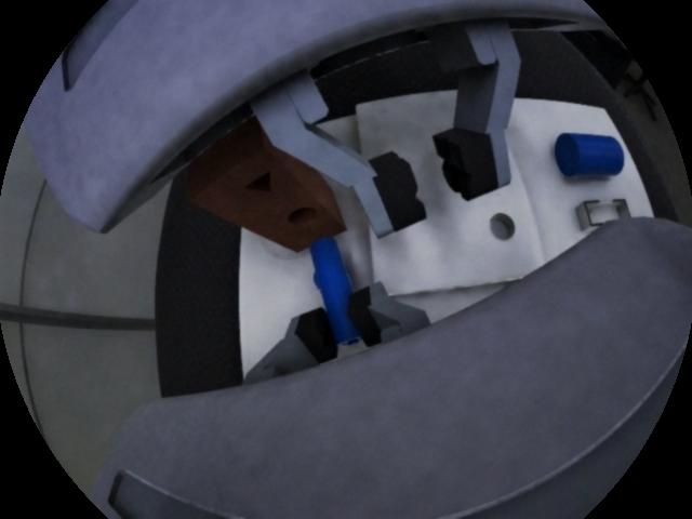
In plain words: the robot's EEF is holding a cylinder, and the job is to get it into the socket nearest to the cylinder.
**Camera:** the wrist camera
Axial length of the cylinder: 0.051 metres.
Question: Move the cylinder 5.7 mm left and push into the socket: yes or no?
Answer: No. Swing the cylinder's back end 11° away from the camera, pivoting on its leading end. Then make that move, and slide it straight in.
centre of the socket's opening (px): [302, 215]
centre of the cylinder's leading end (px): [323, 245]
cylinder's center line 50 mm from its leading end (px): [352, 341]
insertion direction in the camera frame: [-0.32, -0.90, 0.28]
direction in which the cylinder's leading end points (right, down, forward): [-0.29, -0.84, 0.46]
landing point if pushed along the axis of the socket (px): [312, 212]
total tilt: 11°
